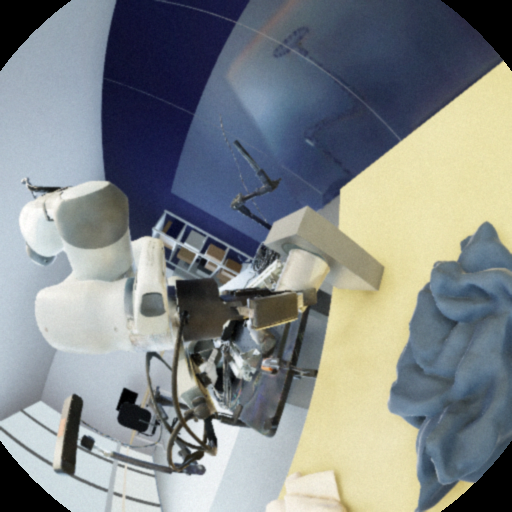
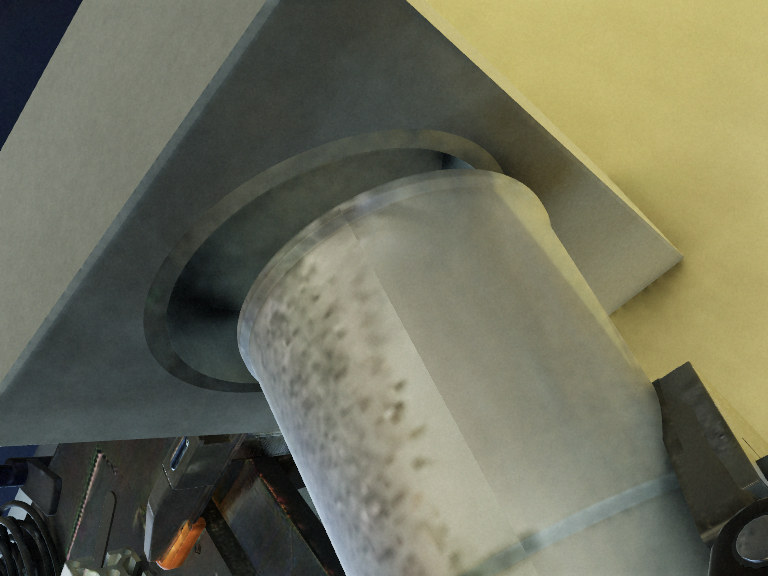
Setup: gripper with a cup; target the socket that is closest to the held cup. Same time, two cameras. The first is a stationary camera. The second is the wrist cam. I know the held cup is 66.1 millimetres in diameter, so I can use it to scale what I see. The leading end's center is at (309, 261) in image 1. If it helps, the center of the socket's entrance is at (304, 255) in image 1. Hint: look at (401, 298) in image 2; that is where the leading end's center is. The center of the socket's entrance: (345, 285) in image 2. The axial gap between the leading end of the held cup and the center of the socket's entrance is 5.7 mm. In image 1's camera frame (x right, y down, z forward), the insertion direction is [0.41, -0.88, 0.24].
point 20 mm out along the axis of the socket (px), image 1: (299, 267)
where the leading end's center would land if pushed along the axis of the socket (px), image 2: (388, 277)
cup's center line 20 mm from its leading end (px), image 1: (303, 273)

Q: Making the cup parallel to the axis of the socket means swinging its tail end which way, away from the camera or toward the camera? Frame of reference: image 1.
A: away

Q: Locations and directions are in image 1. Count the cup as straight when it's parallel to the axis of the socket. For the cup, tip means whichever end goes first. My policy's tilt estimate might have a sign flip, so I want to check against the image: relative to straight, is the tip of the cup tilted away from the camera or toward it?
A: The tip is tilted away from the camera.
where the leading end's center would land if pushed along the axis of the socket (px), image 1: (310, 258)
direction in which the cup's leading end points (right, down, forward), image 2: [-0.38, -0.73, 0.56]
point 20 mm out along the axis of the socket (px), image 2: (390, 369)
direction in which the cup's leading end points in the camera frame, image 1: [0.49, -0.83, 0.27]
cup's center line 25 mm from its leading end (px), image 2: (458, 404)

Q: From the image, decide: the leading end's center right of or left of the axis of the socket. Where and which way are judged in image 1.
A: right

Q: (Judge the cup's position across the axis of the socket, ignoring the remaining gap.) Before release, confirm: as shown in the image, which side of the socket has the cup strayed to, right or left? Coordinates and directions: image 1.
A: Right

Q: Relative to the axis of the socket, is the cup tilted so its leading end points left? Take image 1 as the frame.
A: no

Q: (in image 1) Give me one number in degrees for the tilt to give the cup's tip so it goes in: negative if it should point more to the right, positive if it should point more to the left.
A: +5°

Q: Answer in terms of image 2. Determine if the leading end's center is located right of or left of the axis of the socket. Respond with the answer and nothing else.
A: right

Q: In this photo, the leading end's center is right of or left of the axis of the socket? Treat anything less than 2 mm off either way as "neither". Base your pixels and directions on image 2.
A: right
